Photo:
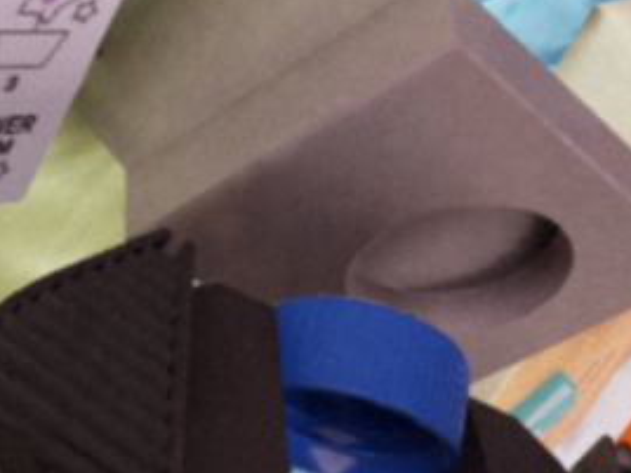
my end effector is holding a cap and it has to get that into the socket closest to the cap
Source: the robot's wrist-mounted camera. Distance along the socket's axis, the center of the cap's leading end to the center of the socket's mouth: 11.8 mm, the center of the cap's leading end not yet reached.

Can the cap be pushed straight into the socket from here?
No. Tilt the cap's tail end 19° right and 4° closer to the camera, pivoting on its leading end. Shift the cap 15 mm right and 4 mm farther from the camera. Then guide it straight in.
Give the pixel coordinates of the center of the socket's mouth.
(459, 274)
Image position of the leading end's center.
(362, 346)
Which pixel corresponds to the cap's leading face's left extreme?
(255, 330)
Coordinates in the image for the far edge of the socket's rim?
(465, 334)
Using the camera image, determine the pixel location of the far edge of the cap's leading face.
(375, 393)
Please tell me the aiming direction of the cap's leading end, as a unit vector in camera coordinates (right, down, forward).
[0.21, -0.82, 0.54]
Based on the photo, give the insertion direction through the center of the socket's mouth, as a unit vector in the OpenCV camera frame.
[-0.11, -0.77, 0.63]
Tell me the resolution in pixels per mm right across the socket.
6.8
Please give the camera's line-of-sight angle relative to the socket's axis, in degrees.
56°
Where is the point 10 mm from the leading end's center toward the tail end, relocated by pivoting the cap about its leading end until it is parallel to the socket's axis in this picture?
(369, 410)
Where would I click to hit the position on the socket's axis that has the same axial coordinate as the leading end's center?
(472, 343)
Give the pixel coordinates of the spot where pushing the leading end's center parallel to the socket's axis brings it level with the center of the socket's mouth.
(353, 276)
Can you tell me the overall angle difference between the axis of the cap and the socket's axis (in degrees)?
19°
